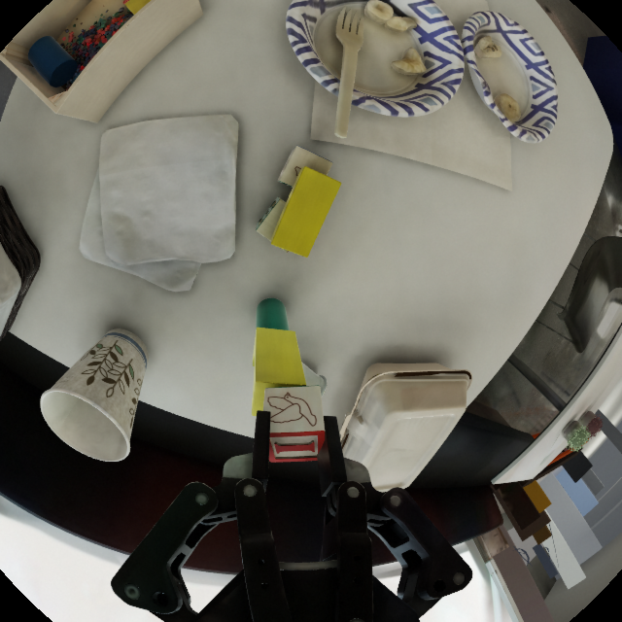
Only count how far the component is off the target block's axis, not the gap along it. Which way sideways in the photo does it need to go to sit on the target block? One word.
left
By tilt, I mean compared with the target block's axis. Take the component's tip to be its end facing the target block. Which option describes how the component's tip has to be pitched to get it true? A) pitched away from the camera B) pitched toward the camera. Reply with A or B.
A
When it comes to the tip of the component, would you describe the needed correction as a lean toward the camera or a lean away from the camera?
Away
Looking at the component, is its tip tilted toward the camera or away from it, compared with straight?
toward
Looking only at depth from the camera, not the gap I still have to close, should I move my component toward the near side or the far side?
Toward the far side.
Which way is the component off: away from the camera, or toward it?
toward
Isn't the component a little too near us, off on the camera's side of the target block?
Yes
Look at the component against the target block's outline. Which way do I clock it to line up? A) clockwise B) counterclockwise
A
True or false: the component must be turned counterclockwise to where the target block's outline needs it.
False
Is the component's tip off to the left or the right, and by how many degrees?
The right, 6°
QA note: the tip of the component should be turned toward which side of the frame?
Left
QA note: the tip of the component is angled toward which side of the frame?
Right
